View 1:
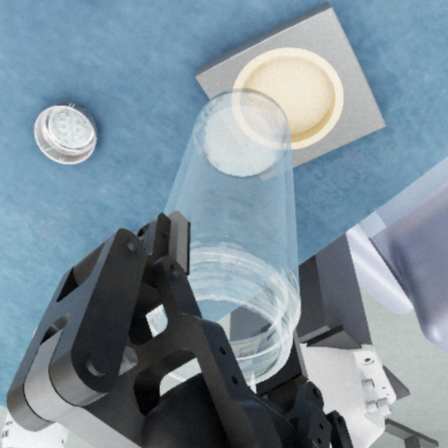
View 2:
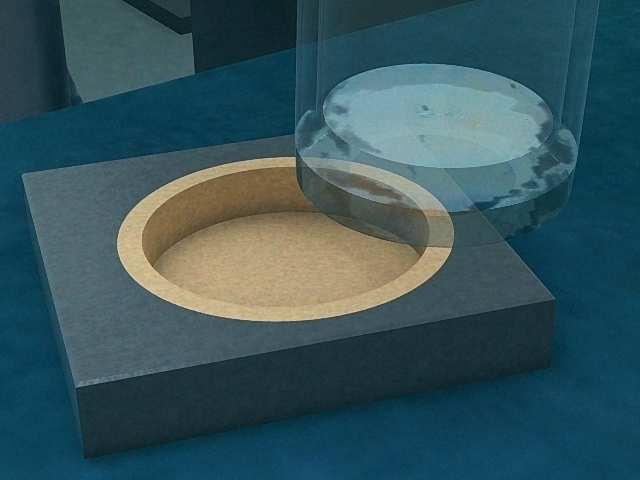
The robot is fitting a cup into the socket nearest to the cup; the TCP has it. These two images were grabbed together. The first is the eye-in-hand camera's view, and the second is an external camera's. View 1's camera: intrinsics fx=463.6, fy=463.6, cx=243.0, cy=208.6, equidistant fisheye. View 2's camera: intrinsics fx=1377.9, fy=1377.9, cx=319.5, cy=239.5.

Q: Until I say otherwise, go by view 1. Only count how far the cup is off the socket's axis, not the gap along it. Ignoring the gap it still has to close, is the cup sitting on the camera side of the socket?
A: No

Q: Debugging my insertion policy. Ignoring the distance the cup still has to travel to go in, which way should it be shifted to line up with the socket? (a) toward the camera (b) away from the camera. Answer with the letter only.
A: a

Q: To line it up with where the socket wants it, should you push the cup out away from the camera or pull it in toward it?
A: Pull in

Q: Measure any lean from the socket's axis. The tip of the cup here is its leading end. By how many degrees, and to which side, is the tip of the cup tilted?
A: 3° to the right

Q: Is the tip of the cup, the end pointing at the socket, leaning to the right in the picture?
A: Yes

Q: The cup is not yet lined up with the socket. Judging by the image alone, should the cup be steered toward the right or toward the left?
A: Toward the right

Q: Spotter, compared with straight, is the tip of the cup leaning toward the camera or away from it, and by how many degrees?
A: Away from the camera, 2°

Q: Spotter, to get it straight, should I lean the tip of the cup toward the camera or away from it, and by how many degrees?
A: Toward the camera, 2°

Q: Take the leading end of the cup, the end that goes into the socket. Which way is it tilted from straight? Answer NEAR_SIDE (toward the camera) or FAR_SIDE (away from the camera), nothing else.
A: FAR_SIDE
